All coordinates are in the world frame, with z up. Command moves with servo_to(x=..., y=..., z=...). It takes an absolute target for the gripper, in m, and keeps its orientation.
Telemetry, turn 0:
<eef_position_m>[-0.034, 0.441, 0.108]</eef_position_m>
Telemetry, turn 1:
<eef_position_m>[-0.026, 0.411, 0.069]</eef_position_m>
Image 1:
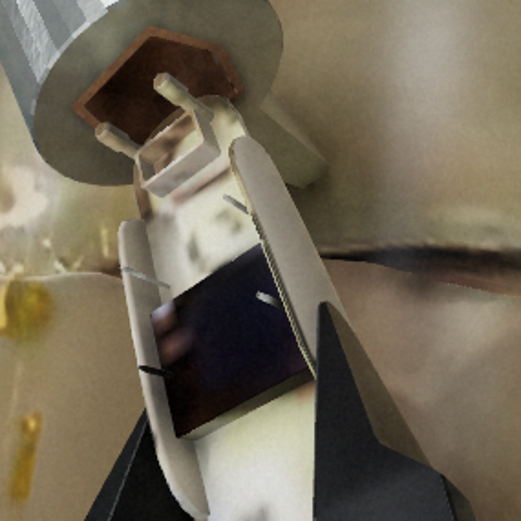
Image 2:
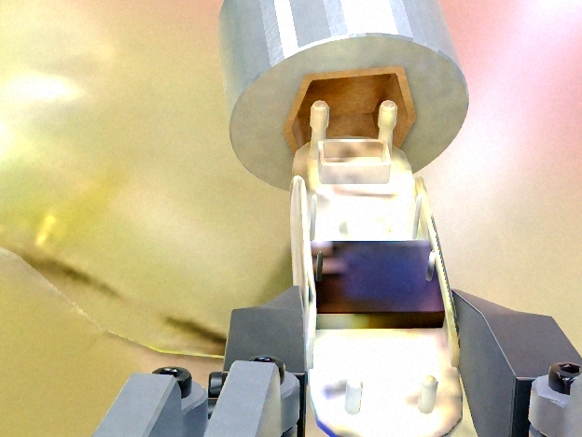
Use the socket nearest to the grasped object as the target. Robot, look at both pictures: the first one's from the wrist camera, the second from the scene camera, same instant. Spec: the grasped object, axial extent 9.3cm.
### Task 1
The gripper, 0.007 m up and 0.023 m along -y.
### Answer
servo_to(x=-0.026, y=0.388, z=0.076)
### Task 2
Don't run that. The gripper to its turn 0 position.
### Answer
servo_to(x=-0.034, y=0.441, z=0.108)
